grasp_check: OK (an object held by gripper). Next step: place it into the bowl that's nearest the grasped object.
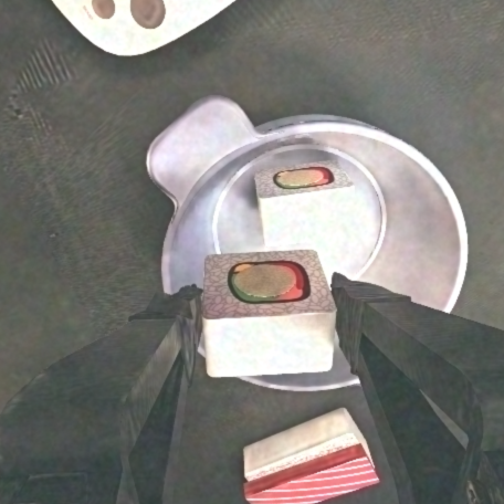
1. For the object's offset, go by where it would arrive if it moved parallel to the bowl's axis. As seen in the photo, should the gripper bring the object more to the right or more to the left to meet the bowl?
It should bring it more to the right.
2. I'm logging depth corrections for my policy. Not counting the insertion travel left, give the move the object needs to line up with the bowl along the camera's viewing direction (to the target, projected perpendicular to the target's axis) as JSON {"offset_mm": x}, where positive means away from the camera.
{"offset_mm": 7}
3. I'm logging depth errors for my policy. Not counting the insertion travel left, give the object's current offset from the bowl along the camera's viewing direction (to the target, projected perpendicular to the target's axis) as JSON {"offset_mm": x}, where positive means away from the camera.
{"offset_mm": -7}
